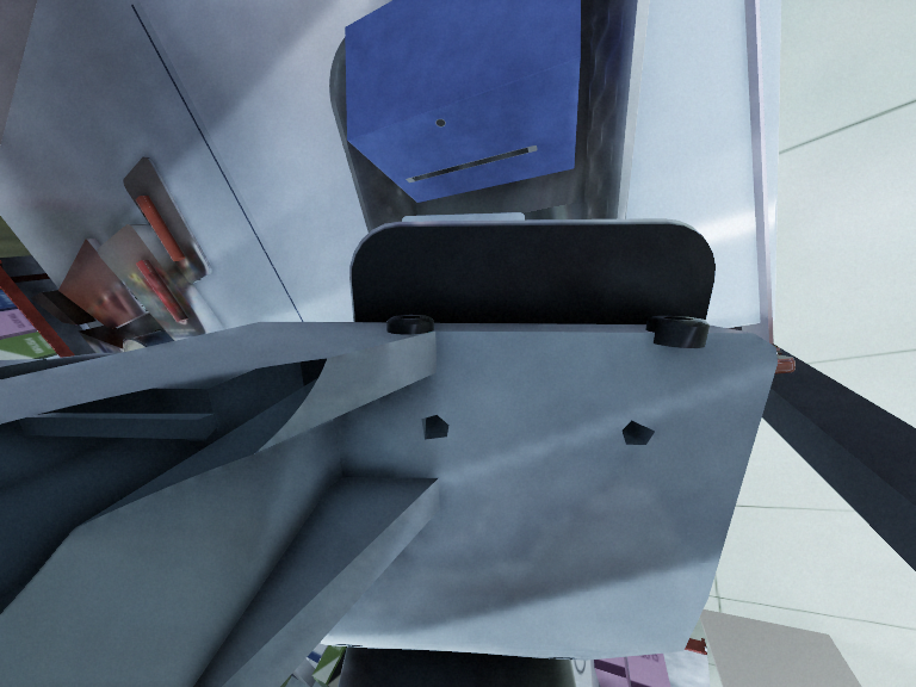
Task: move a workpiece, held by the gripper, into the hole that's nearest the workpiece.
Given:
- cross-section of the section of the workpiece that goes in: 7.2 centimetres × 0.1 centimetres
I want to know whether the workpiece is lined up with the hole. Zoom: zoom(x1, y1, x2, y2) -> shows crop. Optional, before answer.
zoom(360, 50, 580, 270)
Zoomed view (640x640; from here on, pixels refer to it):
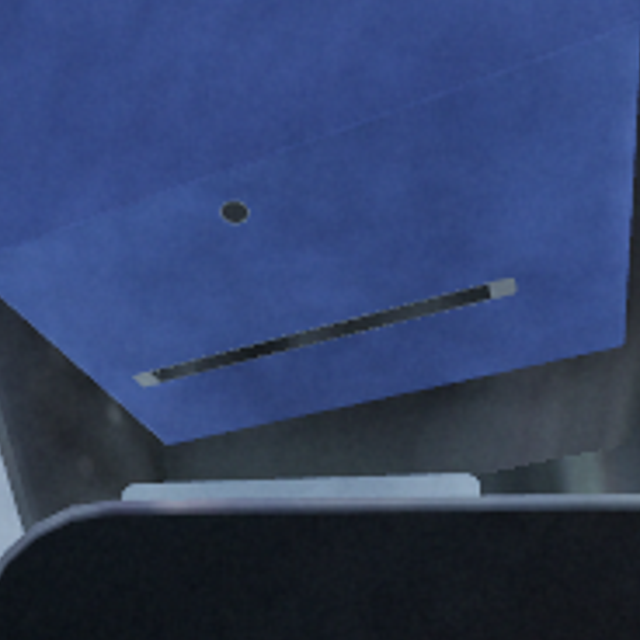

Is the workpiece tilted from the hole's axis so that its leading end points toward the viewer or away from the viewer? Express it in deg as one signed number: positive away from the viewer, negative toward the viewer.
0

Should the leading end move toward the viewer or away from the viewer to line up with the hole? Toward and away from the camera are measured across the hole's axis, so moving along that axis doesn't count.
Away

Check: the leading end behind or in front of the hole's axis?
In front

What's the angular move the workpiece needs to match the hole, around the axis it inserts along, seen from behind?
19 degrees counterclockwise

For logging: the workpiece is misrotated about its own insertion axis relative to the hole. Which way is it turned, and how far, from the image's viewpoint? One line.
clockwise 19 degrees
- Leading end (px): (298, 479)
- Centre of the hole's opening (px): (308, 337)
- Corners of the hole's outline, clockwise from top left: (150, 371), (488, 283), (491, 298), (160, 382)
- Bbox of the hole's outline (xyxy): [150, 283, 491, 382]
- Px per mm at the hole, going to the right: 4.7
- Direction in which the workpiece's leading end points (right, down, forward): [-0.01, -1.00, -0.04]
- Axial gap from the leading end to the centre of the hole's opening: 34.5 mm
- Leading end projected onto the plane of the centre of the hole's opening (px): (297, 304)
